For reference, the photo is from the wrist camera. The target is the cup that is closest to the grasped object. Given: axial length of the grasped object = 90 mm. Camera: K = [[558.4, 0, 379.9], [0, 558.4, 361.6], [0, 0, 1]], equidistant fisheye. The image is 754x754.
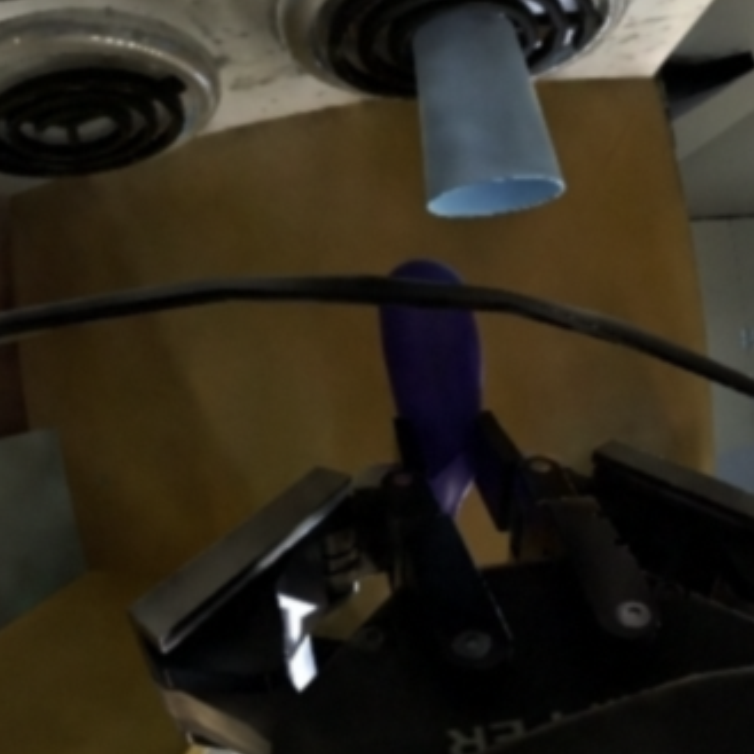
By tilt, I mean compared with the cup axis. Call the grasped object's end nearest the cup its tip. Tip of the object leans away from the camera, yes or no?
Yes

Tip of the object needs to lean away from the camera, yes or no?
No

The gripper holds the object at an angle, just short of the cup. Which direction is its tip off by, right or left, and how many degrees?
Left, 2 degrees

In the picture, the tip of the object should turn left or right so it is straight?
right

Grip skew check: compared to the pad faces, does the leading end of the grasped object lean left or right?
Left

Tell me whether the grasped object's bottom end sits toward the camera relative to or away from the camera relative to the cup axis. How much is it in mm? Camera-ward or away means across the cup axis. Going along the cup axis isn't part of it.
Unclear from this view: probably between 17.0 mm toward and 3.0 mm toward. A closer look or another angle would help.

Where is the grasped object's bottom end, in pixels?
(415, 262)

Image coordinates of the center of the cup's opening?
(496, 198)

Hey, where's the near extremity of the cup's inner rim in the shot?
(499, 180)

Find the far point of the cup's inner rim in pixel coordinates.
(494, 213)

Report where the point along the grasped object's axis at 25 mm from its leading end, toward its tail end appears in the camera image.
(427, 333)

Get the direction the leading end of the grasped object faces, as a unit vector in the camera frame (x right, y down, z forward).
[-0.13, -0.97, 0.22]

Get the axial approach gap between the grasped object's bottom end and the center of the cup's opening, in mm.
19.0

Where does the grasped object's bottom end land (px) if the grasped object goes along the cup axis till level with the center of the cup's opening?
(408, 207)

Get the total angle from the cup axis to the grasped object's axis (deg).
14
